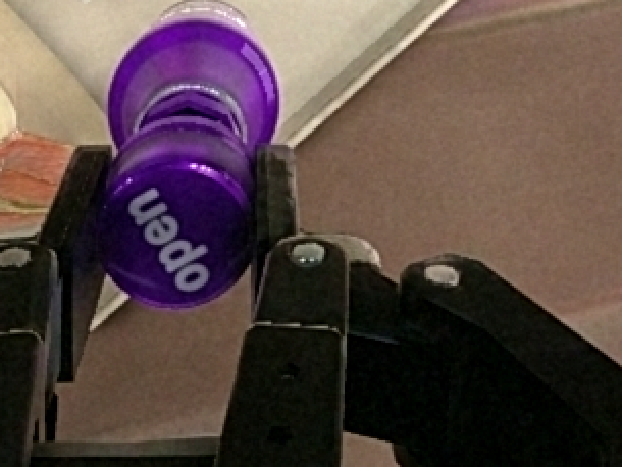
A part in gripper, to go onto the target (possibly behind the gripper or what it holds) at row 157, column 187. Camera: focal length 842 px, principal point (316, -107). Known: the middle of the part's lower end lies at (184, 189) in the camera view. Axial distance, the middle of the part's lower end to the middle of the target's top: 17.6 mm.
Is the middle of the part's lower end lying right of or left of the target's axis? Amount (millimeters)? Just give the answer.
0.0 mm

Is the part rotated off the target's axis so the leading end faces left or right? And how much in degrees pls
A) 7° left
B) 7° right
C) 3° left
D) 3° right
D

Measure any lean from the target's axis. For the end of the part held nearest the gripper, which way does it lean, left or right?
left

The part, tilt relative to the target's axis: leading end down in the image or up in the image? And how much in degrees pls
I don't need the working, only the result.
11° up

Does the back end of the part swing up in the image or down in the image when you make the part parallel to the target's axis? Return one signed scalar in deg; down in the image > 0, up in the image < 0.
-11

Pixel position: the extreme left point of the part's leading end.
(106, 189)

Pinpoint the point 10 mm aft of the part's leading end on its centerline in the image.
(179, 215)

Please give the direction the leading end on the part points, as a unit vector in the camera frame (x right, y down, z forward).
[-0.07, -0.13, 0.99]

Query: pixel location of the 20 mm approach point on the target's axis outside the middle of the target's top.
(184, 183)

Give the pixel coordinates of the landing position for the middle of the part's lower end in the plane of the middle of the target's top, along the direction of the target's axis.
(187, 166)

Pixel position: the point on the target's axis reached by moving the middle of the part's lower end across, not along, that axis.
(184, 179)

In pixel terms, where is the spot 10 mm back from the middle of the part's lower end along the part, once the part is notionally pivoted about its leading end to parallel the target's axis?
(182, 204)
